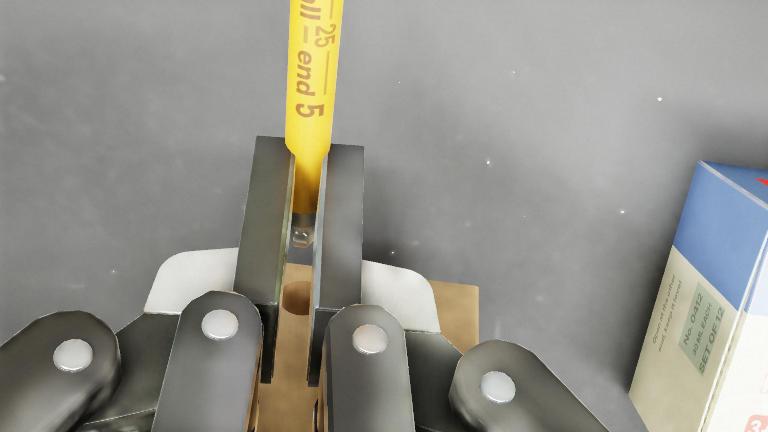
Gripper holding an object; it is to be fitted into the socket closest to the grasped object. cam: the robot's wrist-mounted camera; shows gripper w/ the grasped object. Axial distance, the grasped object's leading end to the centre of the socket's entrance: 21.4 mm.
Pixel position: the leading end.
(301, 240)
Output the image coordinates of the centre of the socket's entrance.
(302, 297)
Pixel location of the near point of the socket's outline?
(301, 315)
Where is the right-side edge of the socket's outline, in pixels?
(324, 298)
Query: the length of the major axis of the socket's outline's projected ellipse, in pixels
46
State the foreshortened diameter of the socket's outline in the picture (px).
35
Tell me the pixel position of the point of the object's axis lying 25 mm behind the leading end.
(307, 144)
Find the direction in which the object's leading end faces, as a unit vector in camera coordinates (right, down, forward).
[-0.11, 0.67, 0.74]
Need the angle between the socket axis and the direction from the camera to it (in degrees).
40
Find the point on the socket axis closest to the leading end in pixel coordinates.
(305, 225)
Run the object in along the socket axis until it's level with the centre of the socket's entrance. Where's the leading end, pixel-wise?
(297, 312)
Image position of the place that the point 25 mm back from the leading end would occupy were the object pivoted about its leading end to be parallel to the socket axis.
(306, 138)
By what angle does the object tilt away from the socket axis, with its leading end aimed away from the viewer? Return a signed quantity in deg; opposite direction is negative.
3
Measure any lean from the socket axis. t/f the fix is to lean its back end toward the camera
false
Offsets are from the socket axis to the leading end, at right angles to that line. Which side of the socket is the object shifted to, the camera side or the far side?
The camera side, 3.9 mm.
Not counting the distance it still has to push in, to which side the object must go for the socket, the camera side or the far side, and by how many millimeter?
To the far side, 3.9 mm.
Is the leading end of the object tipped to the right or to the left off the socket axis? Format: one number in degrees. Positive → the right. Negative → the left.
-1
